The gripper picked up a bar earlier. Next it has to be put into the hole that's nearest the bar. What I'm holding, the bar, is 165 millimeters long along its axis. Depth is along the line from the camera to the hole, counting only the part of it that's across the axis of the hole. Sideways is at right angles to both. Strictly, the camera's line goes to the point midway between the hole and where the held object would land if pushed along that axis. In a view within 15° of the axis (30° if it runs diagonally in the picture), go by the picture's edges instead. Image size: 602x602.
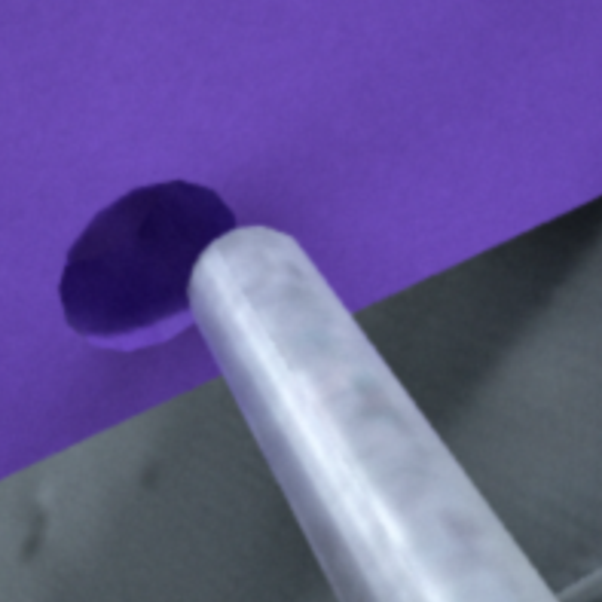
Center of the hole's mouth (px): (151, 267)
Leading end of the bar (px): (243, 273)
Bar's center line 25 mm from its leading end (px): (388, 519)
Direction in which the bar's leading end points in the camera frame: [-0.23, -0.38, 0.89]
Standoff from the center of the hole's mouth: 6.0 mm
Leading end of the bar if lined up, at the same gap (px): (188, 311)
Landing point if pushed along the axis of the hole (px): (203, 232)

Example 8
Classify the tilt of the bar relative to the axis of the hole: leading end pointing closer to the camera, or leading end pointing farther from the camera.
Farther

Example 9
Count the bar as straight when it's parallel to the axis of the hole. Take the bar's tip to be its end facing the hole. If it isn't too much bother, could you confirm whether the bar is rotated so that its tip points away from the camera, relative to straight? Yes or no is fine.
Yes

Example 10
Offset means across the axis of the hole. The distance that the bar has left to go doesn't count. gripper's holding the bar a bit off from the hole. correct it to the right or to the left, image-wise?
to the left

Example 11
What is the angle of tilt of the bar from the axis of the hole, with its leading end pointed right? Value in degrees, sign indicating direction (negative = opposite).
8

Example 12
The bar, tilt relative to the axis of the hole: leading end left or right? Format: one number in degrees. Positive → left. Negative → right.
-8
